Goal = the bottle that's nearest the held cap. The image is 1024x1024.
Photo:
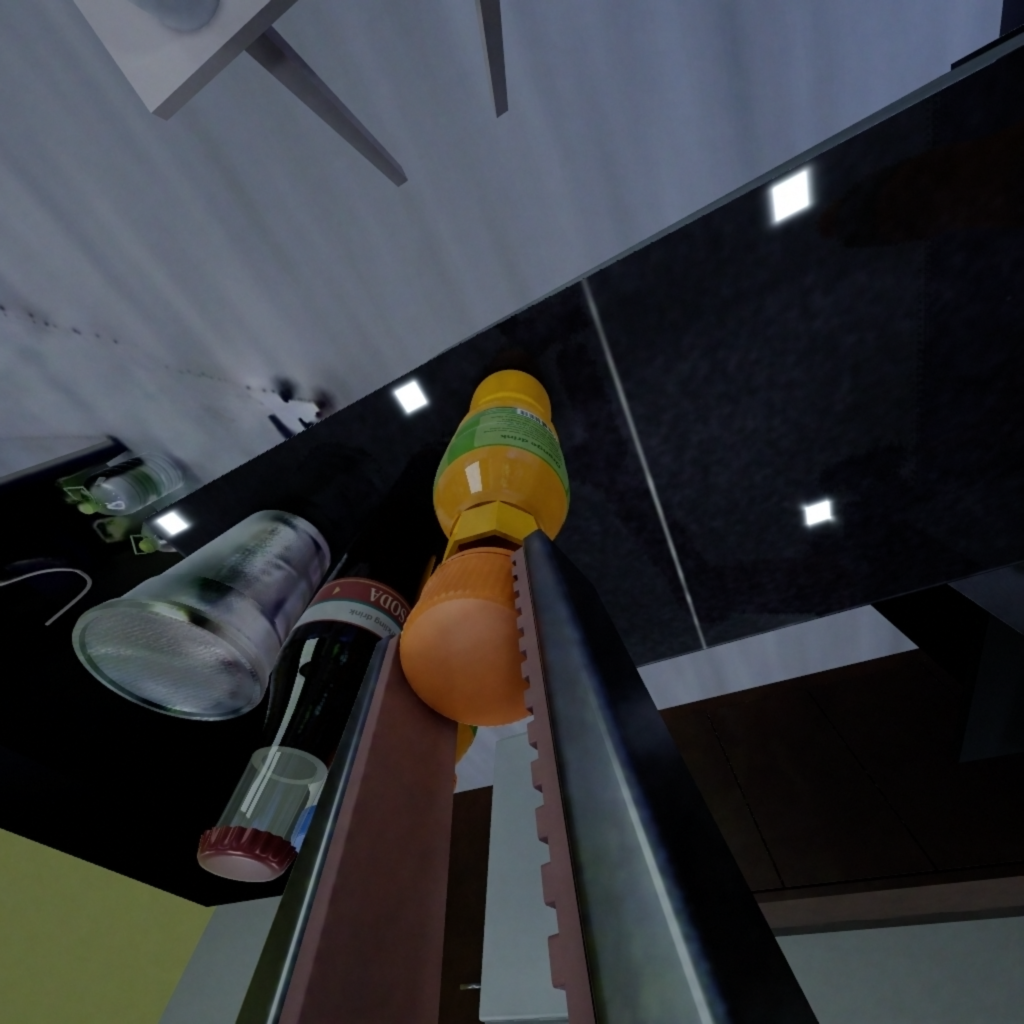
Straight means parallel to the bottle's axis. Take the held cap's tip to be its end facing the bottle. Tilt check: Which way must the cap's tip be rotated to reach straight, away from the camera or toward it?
The tip must be rotated 13° toward the camera.
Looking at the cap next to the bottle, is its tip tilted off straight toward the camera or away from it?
Its tip is tilted off away from the camera.
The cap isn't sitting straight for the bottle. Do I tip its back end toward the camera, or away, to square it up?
Away
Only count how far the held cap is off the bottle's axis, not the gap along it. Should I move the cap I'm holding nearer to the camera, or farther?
I should move it nearer.
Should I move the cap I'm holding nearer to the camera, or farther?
I should move it nearer.
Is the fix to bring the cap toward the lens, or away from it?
Toward the lens, 2 mm.
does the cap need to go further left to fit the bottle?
yes
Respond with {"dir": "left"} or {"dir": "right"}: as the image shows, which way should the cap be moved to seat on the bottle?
{"dir": "left"}
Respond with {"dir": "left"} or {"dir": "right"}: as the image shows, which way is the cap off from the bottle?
{"dir": "right"}
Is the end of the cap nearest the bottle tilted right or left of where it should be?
right
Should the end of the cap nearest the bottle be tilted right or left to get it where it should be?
left
